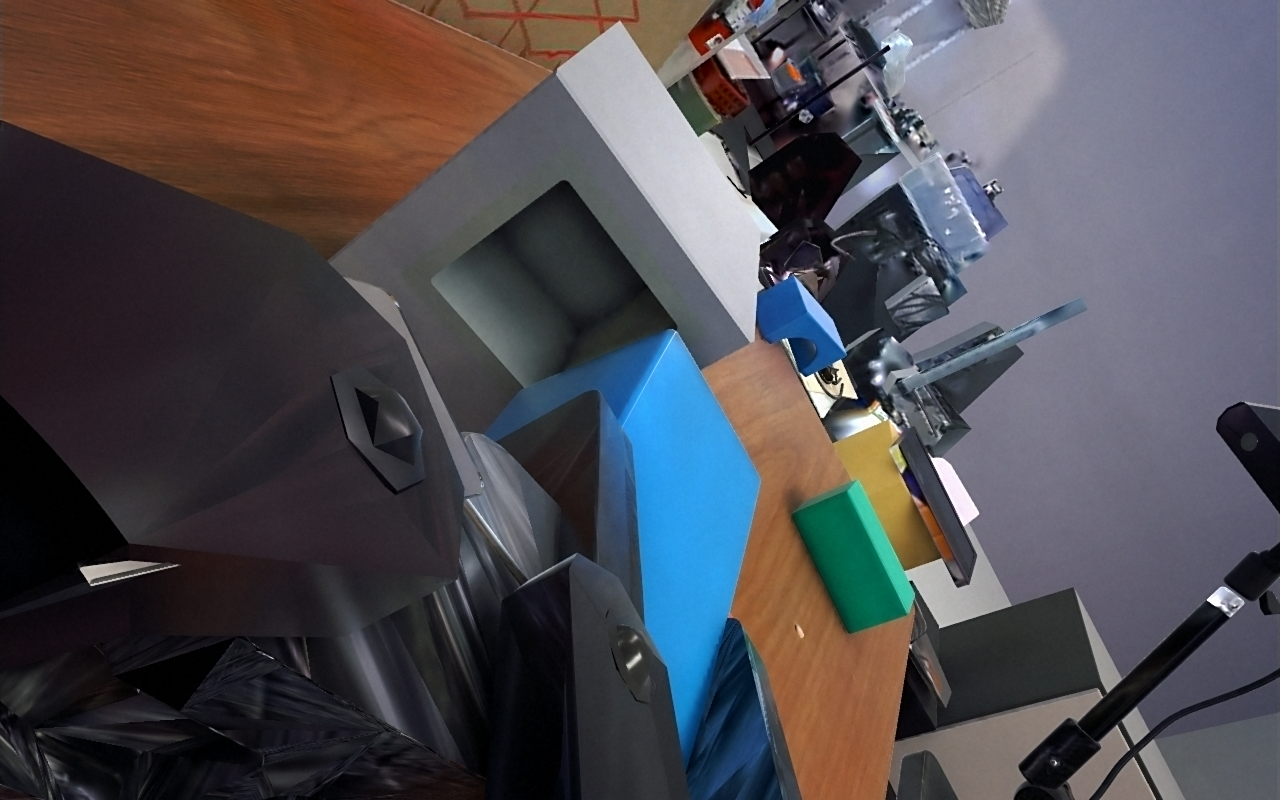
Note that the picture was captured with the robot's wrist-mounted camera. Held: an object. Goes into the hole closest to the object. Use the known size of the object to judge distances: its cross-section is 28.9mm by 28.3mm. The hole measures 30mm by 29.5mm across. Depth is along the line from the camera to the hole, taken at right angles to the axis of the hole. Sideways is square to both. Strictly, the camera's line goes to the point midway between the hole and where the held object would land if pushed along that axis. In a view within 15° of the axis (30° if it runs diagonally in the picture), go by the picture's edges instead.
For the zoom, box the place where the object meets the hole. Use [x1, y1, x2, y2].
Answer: [300, 50, 980, 730]
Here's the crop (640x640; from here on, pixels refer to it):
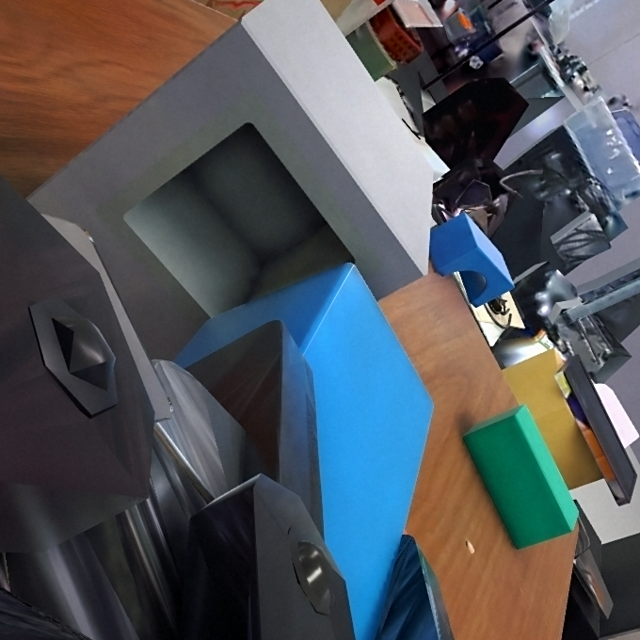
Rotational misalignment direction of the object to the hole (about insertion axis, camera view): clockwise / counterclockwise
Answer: clockwise
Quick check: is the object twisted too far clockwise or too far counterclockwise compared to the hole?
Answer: clockwise
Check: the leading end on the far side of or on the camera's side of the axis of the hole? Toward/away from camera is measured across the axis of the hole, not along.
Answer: Far side
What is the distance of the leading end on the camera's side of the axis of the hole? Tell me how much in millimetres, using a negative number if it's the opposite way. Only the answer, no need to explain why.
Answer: -6.5
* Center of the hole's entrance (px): [238, 239]
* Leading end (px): [319, 360]
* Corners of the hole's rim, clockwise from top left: [120, 216], [249, 119], [358, 262], [228, 337]
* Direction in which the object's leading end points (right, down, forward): [0.28, -0.52, 0.81]
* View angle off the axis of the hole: 30°
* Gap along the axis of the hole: 15.4 mm
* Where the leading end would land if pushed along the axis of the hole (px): [332, 310]
